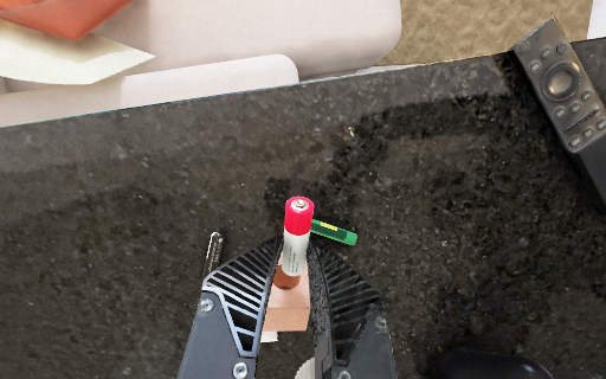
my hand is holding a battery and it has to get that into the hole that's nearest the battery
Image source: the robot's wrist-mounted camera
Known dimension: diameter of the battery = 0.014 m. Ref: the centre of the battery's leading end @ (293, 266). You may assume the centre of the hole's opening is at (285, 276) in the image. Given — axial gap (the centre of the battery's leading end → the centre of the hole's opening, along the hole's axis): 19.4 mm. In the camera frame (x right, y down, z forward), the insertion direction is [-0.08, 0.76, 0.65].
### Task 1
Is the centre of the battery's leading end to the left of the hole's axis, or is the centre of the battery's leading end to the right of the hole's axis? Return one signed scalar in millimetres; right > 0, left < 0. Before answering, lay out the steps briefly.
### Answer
Leading end at (293, 266), hole at (285, 276)
Gap along the axis ≈ 19.4 mm
Pushed straight in, it lands at (291, 283)
Its miss has a component of 6.2 px right
Scale that way ≈ 1.51 px/mm
Offset = 6.2 / 1.51 = 4.1 mm
=> +4.1
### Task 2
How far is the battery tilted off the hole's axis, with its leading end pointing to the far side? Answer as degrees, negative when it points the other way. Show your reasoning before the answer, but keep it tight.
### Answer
Leading end at (293, 266)
50 mm back along its center line: (300, 203)
If it were straight, that would be at (298, 207)
The difference has a component of 4.9 px to the far side
At about 1.41 px/mm, that's 4.9 / 1.41 = 3.5 mm
Its back end leans asin(3.5 / 50) = 4° that way, so its leading end points to the near side
=> -4
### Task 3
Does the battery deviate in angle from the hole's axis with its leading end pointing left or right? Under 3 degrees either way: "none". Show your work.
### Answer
Leading end at (293, 266)
50 mm back along its center line: (300, 203)
If it were straight, that would be at (298, 207)
The difference has a component of 1.2 px right
At about 2.04 px/mm, that's 1.2 / 2.04 = 0.6 mm
Its back end leans asin(0.6 / 50) = 1° that way, so its leading end points left
=> none
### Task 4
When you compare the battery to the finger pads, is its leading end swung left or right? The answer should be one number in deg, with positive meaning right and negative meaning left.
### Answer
+4
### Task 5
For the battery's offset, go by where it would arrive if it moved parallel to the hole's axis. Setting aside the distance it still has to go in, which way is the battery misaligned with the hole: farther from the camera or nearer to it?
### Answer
Nearer
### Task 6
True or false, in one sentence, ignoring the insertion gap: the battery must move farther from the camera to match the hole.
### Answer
True, it must move farther from the camera.
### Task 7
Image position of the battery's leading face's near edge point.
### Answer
(292, 276)
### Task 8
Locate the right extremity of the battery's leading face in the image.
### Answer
(304, 267)
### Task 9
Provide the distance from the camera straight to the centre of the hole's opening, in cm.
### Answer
18.8 cm
